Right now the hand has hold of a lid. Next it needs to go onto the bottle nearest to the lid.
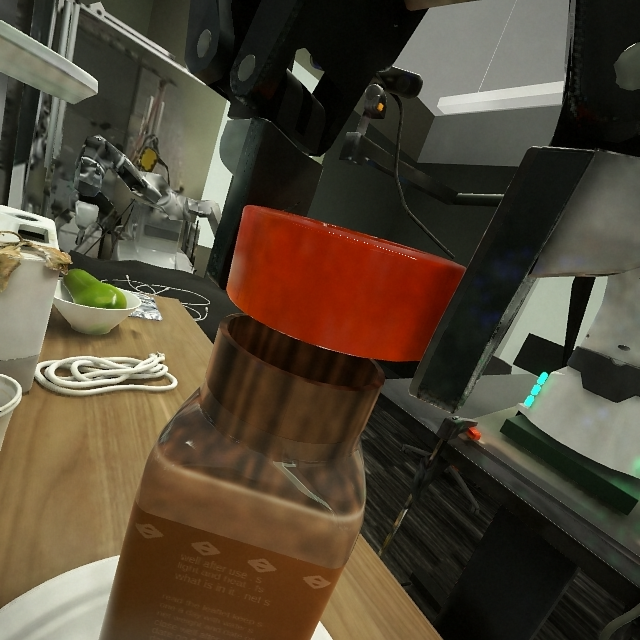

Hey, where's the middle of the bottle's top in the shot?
(305, 345)
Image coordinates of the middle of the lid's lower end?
(333, 310)
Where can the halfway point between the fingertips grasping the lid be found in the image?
(320, 342)
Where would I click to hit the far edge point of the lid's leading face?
(339, 290)
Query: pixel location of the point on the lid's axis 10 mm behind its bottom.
(347, 264)
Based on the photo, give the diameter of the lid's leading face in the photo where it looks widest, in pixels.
220
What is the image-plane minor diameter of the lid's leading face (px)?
61
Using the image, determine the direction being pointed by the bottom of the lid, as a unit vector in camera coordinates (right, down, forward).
[-0.26, 0.92, 0.30]
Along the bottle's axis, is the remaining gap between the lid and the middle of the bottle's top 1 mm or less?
No
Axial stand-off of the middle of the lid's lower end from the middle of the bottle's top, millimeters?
9.5 mm
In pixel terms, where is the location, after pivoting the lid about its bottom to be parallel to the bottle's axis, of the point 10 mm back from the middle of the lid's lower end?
(350, 265)
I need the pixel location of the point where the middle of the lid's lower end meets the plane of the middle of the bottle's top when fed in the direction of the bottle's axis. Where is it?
(318, 350)
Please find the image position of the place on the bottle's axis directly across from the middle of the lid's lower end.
(320, 305)
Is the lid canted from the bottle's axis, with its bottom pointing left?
No
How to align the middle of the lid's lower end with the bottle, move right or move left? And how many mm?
3.1 mm left
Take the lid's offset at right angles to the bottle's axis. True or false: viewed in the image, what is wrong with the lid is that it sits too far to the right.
True
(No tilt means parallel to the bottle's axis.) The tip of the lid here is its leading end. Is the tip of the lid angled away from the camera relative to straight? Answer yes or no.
yes
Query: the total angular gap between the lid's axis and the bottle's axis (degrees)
7
